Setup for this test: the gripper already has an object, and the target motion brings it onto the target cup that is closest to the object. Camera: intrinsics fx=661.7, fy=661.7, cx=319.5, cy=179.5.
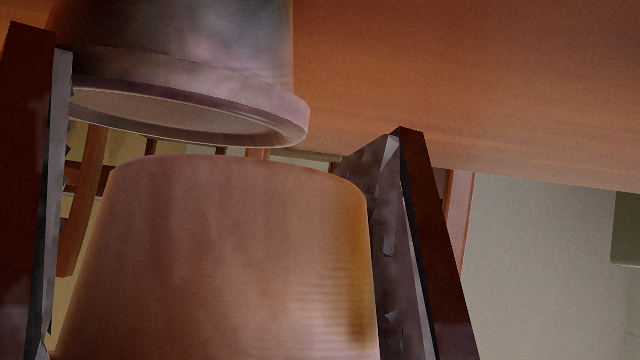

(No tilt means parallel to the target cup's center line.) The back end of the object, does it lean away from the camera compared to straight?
No
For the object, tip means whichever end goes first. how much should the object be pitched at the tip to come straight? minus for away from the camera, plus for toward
+7°
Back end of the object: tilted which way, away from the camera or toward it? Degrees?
Toward the camera, 7°
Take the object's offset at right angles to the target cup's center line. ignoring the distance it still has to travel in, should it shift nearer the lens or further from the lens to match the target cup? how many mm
further from the lens, 16.5 mm
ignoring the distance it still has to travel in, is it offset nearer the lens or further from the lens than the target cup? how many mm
nearer the lens, 16.5 mm
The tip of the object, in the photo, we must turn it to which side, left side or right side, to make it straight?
right
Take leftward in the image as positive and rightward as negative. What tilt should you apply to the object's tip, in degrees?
-2°
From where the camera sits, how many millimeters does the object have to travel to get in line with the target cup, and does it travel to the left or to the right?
11.0 mm, to the left
